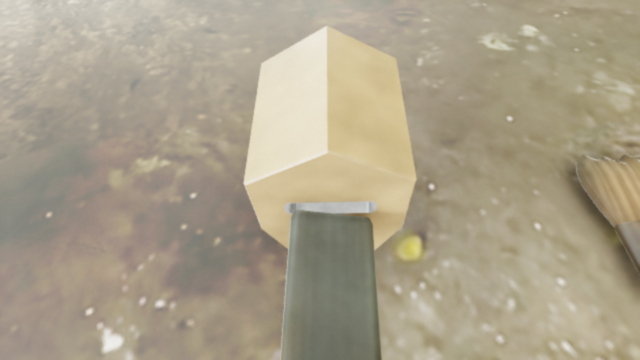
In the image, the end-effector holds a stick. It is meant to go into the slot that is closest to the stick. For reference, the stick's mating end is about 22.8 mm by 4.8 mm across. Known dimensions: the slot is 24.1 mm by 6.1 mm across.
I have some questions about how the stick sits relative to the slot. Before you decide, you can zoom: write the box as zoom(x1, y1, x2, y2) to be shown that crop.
zoom(260, 130, 460, 330)
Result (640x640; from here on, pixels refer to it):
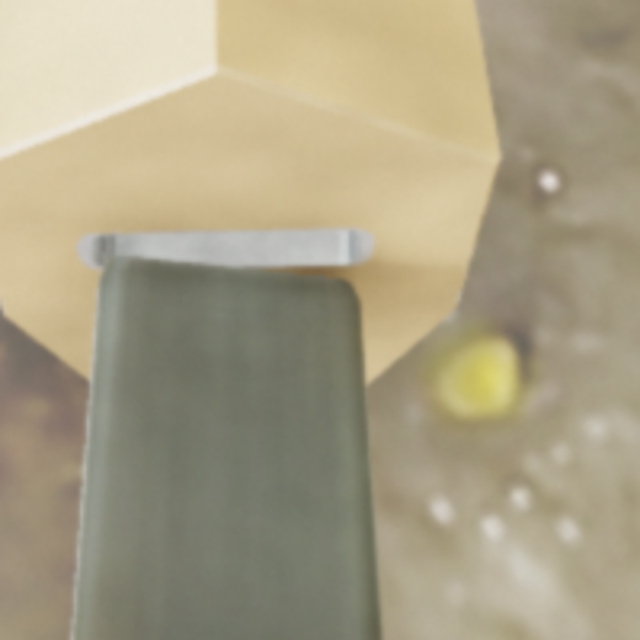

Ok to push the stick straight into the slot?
Not yet. Twist the stick 13° anticlockwise, as seen from its rear end. Then slide it straight in.

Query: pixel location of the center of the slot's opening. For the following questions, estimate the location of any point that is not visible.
(225, 250)

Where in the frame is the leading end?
(230, 276)

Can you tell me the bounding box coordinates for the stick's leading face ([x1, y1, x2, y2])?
[98, 250, 362, 300]

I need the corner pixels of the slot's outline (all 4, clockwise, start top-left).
(85, 235), (365, 229), (360, 264), (93, 269)

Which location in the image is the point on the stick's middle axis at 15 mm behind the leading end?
(229, 442)

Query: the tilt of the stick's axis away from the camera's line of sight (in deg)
62

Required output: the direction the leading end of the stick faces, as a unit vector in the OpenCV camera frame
[0.02, -0.83, 0.56]

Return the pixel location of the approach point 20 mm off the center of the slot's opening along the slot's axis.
(227, 470)

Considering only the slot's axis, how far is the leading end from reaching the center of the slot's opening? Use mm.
2.7 mm

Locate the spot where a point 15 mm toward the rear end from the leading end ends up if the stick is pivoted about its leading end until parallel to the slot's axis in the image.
(232, 441)

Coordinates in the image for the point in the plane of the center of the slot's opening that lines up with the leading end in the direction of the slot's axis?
(229, 249)

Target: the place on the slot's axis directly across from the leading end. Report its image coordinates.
(225, 276)
